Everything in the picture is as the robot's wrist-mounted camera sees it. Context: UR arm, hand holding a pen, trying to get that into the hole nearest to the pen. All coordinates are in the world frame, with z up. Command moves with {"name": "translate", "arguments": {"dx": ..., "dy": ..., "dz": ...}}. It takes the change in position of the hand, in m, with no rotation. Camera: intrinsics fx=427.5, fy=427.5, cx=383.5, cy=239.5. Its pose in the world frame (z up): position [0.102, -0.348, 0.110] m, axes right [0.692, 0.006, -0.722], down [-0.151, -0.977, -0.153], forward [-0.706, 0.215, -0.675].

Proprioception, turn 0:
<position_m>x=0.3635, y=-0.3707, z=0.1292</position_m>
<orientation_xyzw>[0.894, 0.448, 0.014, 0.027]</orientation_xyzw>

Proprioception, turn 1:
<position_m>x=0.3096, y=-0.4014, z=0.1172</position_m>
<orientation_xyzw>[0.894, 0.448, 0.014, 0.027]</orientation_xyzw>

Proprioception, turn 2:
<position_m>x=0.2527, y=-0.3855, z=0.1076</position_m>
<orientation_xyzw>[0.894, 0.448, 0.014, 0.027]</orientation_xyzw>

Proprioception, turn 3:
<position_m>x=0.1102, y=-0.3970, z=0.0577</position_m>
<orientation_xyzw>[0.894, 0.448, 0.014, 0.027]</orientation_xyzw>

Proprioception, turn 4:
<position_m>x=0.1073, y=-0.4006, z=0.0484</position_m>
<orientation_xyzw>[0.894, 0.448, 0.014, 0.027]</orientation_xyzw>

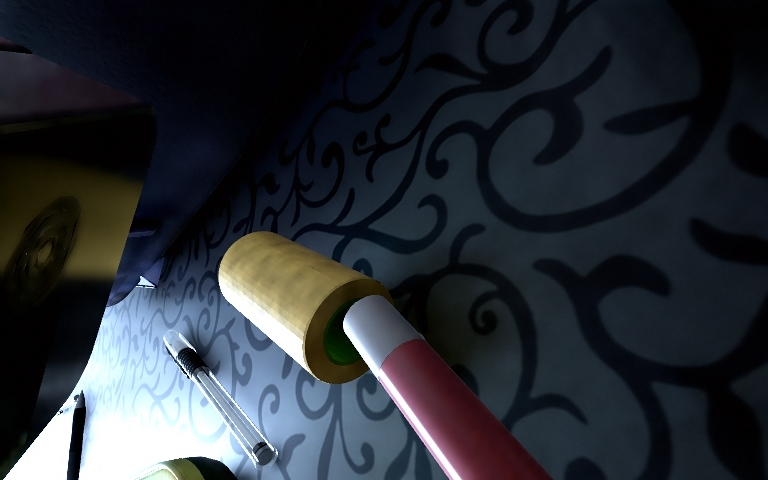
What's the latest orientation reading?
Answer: [0.894, 0.448, 0.014, 0.027]

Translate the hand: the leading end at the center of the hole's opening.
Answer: {"name": "translate", "arguments": {"dx": -0.0126, "dy": -0.0036, "dz": -0.0075}}

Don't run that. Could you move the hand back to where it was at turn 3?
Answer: {"name": "translate", "arguments": {"dx": 0.0029, "dy": 0.0036, "dz": 0.0093}}

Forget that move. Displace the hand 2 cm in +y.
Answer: {"name": "translate", "arguments": {"dx": 0.0000, "dy": 0.0200, "dz": 0.0000}}
